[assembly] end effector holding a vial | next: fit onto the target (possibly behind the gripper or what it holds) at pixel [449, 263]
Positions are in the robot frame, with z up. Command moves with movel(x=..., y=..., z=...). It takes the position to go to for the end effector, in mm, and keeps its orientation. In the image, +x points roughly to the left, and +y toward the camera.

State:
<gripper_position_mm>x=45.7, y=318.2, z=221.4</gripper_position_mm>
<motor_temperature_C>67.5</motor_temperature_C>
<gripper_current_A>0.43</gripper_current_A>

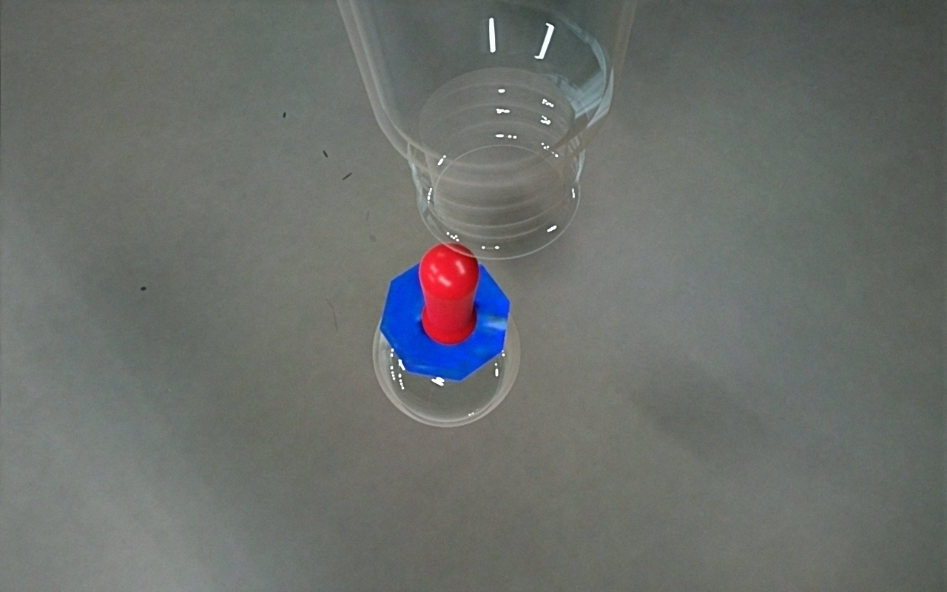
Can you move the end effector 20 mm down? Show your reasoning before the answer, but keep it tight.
Now at x=45.7, y=318.2, z=221.4
Move by x=0.0, y=0.0, z=-20.0
x: 45.7 + 0.0 = 45.7
y: 318.2 + 0.0 = 318.2
z: 221.4 - 20.0 = 201.4
Final answer: movel(x=45.7, y=318.2, z=201.4)
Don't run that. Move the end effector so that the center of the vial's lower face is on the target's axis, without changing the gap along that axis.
movel(x=52.8, y=318.5, z=221.4)
